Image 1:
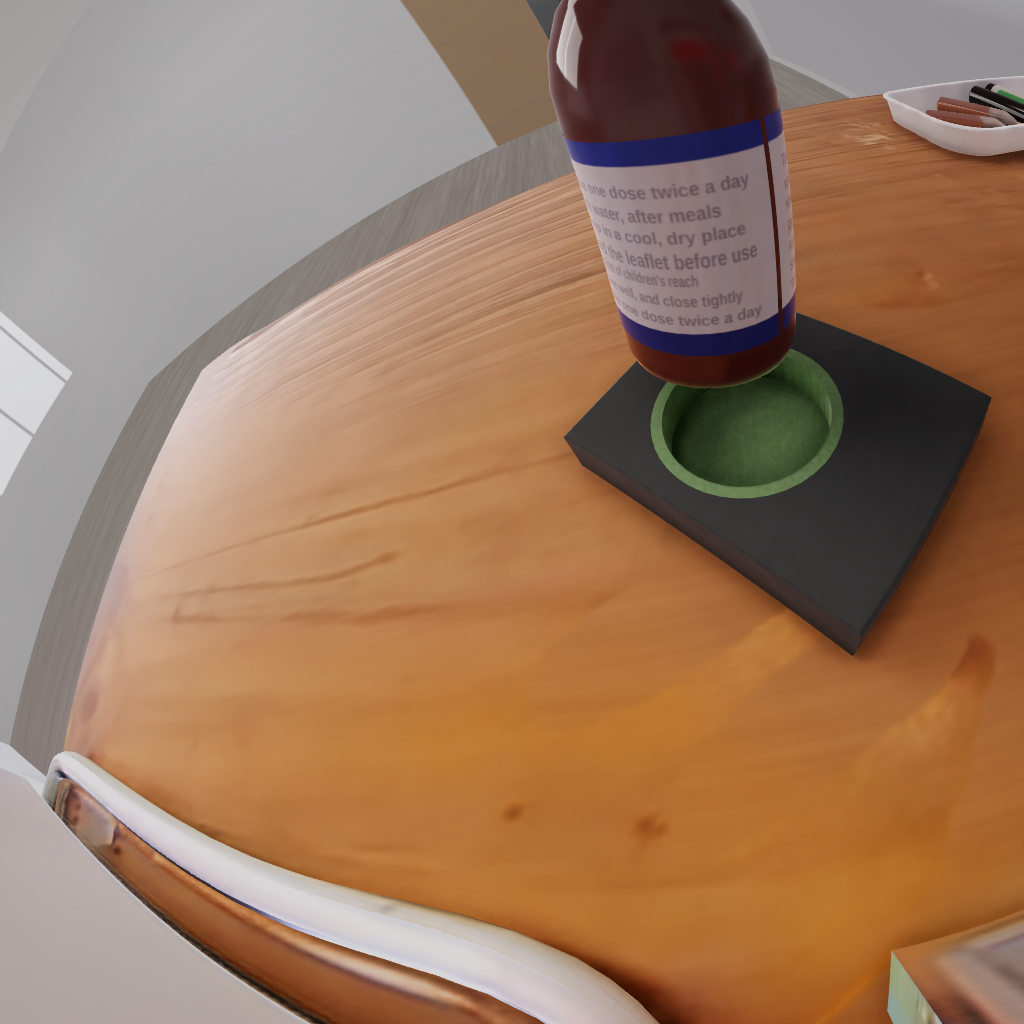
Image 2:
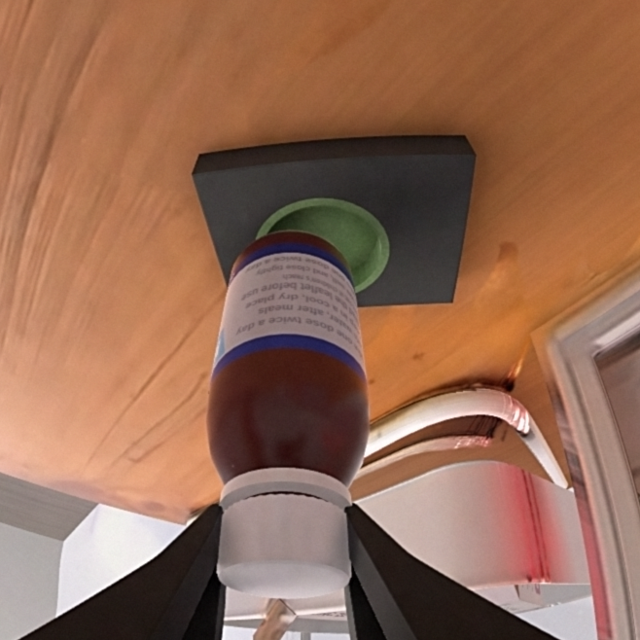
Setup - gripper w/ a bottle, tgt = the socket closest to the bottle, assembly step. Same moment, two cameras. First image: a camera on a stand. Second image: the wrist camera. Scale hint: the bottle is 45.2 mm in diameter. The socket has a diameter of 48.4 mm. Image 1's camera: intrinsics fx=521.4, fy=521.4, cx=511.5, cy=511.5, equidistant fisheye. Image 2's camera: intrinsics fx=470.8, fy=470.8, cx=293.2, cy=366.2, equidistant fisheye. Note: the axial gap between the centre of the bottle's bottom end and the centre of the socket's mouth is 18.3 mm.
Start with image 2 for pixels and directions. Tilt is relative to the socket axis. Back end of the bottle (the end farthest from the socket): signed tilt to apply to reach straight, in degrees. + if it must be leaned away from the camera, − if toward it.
8°
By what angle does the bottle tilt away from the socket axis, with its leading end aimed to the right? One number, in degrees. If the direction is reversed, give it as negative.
-1
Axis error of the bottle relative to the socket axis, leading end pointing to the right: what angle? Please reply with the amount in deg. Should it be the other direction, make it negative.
-1
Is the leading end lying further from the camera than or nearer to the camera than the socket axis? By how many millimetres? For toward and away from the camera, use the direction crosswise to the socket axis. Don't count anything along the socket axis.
nearer, 4 mm
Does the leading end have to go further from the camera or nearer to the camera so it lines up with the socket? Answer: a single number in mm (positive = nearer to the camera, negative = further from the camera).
-4
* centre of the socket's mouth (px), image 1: [745, 411]
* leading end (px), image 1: [711, 338]
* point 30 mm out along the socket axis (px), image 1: [727, 330]
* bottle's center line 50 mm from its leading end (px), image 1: [680, 157]
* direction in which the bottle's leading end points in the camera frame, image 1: [0.34, 0.57, 0.74]
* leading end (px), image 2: [291, 277]
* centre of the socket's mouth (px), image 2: [321, 253]
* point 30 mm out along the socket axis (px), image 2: [323, 307]
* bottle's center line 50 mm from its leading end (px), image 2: [289, 376]
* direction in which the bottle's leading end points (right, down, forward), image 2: [0.01, -0.72, 0.69]
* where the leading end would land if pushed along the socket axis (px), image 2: [293, 246]
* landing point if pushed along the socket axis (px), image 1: [723, 384]
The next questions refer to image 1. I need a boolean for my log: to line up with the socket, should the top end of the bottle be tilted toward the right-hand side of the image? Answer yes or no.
no
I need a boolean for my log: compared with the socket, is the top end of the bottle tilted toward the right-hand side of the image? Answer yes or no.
yes
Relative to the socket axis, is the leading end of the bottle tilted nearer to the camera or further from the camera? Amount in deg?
nearer, 5°
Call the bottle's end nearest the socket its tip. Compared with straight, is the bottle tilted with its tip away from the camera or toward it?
It's tilted with its tip toward the camera.
